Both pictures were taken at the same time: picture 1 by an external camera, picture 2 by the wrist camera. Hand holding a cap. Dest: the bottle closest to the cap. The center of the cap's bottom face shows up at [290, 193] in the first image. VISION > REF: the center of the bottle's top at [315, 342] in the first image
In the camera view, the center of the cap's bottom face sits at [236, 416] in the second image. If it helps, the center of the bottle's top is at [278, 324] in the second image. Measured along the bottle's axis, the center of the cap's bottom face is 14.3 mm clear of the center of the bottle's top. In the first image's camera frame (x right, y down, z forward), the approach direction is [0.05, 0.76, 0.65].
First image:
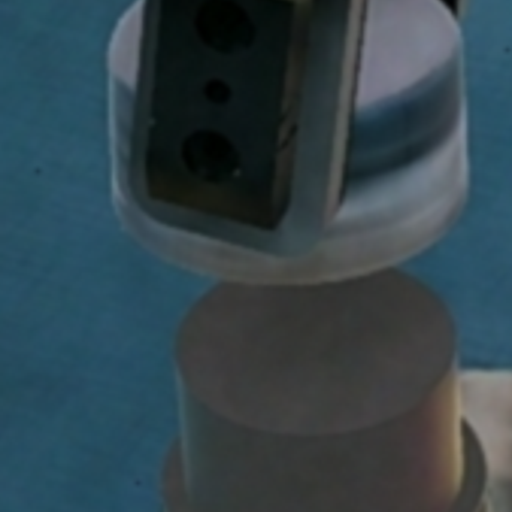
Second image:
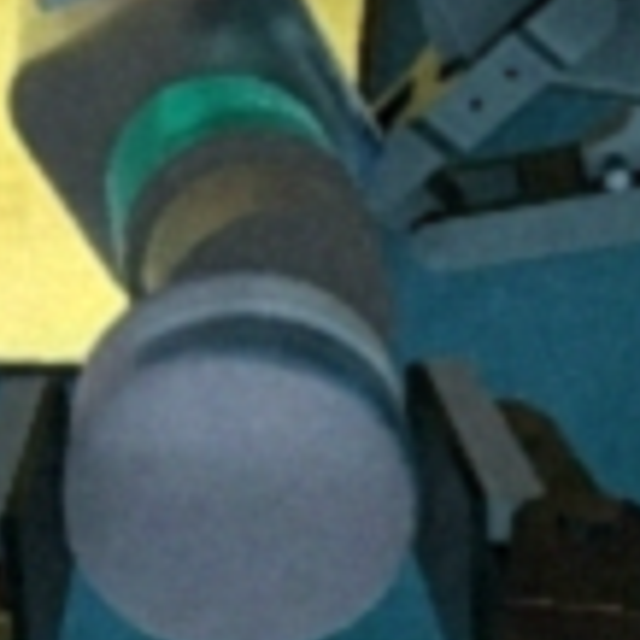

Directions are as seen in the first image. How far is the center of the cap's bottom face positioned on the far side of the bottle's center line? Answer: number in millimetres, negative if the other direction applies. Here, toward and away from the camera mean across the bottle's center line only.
8.7

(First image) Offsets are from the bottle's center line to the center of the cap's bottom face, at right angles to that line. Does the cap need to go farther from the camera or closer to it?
Closer to the camera, by 8.7 mm.
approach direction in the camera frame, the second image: [-0.09, -0.31, 0.95]
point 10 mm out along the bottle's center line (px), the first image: [311, 271]
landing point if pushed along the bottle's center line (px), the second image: [221, 362]
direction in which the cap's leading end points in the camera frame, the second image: [0.02, -0.33, 0.94]
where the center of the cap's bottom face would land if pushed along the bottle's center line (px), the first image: [297, 295]

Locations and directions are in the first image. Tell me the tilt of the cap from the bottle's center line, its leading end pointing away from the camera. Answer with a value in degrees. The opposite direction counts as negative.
-6

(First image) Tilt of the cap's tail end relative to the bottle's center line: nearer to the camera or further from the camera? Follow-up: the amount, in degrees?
6° further
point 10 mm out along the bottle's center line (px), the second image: [291, 359]

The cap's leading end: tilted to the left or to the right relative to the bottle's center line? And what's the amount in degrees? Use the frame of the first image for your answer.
2° left

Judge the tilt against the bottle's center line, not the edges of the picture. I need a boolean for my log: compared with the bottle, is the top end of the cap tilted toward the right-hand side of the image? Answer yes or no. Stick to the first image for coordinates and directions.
yes
